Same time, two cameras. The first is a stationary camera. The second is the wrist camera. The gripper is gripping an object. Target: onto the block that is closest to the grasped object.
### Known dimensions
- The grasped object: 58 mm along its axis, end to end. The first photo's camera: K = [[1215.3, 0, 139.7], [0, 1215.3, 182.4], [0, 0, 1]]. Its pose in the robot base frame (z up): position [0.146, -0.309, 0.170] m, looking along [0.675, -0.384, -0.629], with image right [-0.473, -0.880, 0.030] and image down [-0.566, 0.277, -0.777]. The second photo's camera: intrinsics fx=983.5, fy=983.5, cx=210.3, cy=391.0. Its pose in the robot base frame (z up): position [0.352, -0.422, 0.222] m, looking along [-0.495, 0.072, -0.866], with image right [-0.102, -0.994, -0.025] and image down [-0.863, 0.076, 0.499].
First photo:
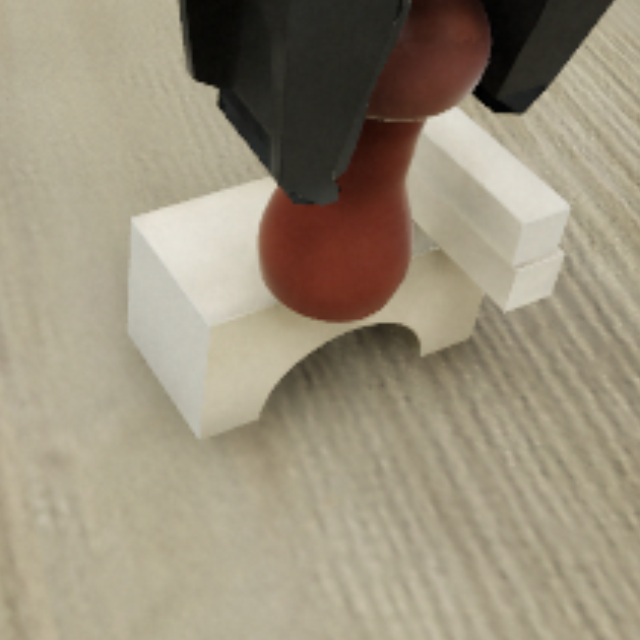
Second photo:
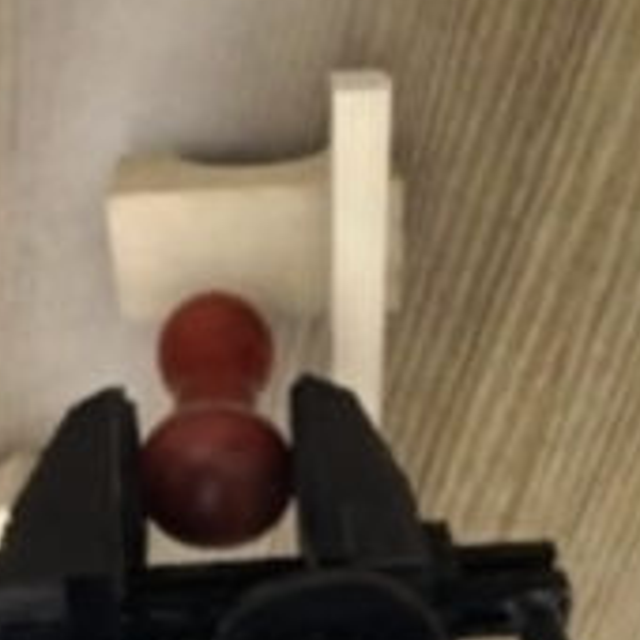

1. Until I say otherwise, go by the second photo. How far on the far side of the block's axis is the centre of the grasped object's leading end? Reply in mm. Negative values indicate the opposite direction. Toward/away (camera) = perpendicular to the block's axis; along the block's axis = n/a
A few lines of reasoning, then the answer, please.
The second photo: leading end at (216, 336), block at (218, 257)
The first photo: leading end at (326, 272), block at (280, 232)
Let g be the gap along the axis, d the offset away from the second photo's camera, and s the offset to the right in the second photo
s ≈ 0.1 mm
In the second photo it looks 16.6 mm out along the axis: 0.38 g + 0.93 d = 16.6
In the first photo it looks -5.5 mm out along the axis: 0.76 g - 0.56 d + 0.33 s = -5.5
Solving: g = 4.5 mm, d = 16.0 mm
Answer: +16.0

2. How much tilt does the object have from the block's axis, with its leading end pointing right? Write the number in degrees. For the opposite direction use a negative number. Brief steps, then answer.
Leading end at (216, 336)
50 mm back along its center line: (215, 486)
If it were straight, that would be at (210, 469)
The difference has a component of 6.5 px right
At about 5.88 px/mm, that's 6.5 / 5.88 = 1.1 mm
Its back end leans asin(1.1 / 50) = 1° that way, so its leading end points left
Answer: -1

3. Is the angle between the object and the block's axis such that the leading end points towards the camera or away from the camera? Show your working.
Leading end at (216, 336)
50 mm back along its center line: (215, 486)
If it were straight, that would be at (210, 469)
The difference has a component of 16.7 px away from the camera
At about 4.84 px/mm, that's 16.7 / 4.84 = 3.5 mm
Its back end leans asin(3.5 / 50) = 4° that way, so its leading end points towards the camera
Answer: Towards

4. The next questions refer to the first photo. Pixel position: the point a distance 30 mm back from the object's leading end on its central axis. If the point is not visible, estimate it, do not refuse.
(362, 133)

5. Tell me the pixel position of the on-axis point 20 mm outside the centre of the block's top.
(293, 142)

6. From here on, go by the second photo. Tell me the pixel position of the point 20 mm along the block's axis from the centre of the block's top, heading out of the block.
(217, 297)

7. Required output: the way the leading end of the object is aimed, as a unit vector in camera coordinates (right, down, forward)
[0.01, -0.56, 0.83]

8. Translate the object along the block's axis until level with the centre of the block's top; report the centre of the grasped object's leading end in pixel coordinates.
(216, 326)

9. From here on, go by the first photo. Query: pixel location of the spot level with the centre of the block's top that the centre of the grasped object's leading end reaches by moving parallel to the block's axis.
(322, 292)

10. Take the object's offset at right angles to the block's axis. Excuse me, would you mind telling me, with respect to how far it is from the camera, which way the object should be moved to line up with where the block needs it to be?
Farther from the camera
